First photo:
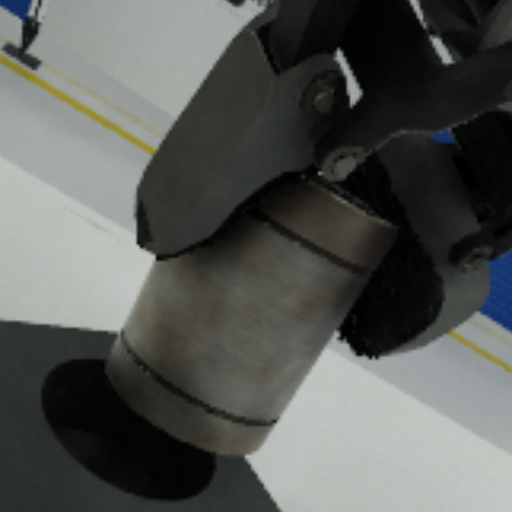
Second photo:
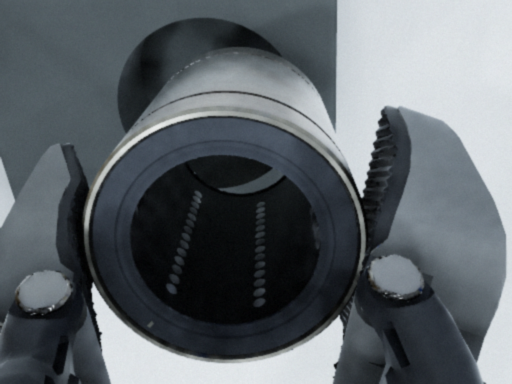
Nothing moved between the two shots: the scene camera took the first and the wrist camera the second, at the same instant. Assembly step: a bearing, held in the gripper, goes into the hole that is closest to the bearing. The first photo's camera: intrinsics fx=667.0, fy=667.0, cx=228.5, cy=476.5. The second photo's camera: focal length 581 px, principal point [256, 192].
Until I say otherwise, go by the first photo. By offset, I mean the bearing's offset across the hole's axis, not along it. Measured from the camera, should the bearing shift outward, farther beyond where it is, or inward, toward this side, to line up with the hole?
Inward

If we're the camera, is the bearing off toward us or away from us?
away from us

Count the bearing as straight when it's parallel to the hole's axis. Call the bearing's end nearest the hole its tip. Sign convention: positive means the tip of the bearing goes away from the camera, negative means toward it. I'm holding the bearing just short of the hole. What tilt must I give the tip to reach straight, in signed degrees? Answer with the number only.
8

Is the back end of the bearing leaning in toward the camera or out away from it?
away

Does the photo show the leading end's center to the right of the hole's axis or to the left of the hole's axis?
right

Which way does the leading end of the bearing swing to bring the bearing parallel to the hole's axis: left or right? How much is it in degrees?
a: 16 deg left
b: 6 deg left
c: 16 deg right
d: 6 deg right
b
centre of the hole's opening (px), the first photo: [133, 425]
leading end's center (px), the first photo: [187, 401]
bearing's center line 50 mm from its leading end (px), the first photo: [272, 247]
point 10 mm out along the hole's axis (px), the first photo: [149, 402]
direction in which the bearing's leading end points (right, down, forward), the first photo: [-0.48, 0.76, 0.45]
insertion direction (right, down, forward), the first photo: [-0.53, 0.63, 0.56]
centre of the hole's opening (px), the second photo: [208, 110]
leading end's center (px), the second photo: [240, 136]
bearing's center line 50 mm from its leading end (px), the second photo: [230, 204]
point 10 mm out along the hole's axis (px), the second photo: [204, 123]
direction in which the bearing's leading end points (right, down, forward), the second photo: [0.01, -0.37, 0.93]
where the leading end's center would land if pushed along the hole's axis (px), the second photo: [243, 117]
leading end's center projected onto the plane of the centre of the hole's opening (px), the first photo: [165, 432]

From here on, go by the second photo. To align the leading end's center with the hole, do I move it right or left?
left

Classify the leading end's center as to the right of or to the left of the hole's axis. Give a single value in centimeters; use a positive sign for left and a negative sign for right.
-1.1
